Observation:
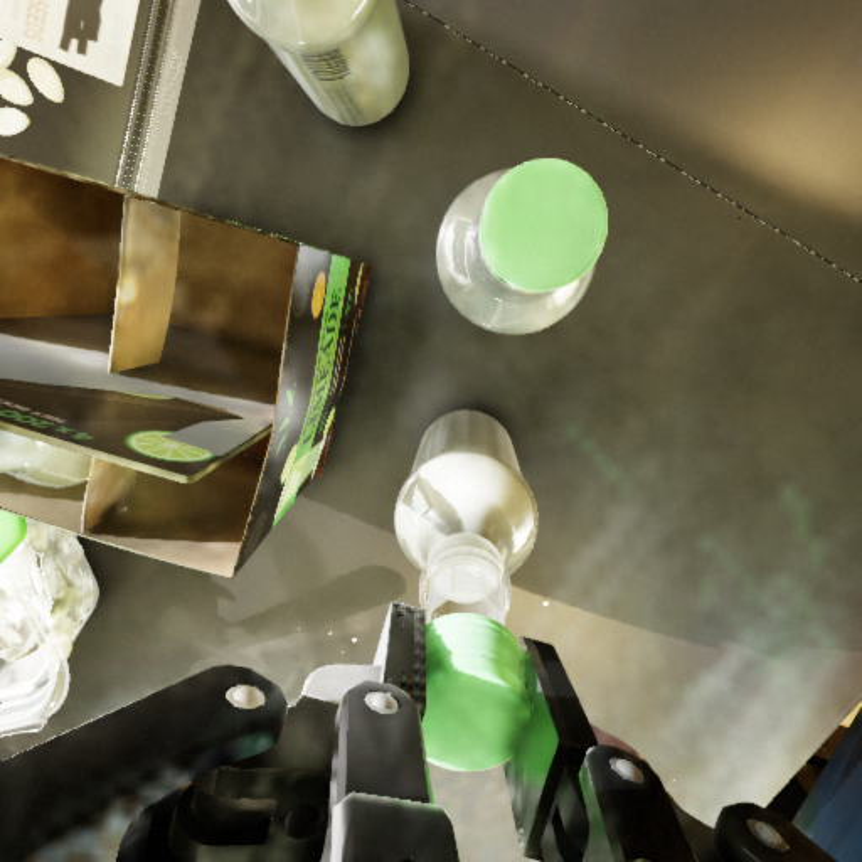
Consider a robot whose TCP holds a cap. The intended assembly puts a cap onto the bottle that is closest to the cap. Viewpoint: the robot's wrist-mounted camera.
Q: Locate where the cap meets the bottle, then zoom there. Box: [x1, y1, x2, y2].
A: [350, 550, 580, 780]
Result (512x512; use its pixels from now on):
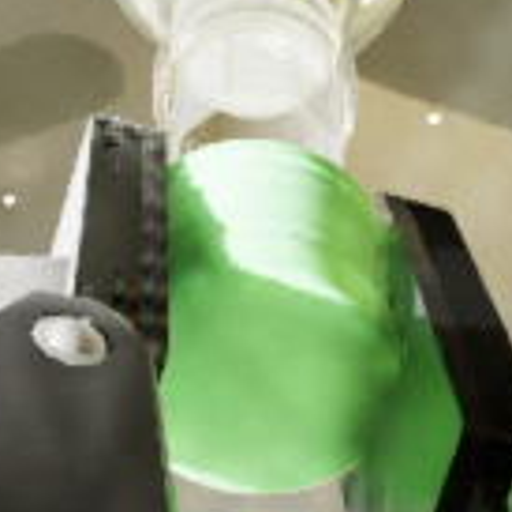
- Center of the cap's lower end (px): (254, 244)
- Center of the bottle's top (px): (253, 172)
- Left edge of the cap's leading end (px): (127, 241)
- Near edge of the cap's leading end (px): (256, 136)
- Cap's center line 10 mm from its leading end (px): (255, 322)
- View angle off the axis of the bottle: 32°
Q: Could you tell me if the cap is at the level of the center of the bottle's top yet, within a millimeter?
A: No
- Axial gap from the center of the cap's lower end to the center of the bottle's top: 12.6 mm
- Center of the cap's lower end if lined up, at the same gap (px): (253, 243)
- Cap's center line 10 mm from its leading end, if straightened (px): (254, 312)
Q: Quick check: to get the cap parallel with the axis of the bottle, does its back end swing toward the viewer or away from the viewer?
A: Toward
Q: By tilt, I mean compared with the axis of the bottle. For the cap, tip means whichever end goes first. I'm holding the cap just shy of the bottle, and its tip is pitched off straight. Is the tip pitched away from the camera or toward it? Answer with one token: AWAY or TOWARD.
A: TOWARD
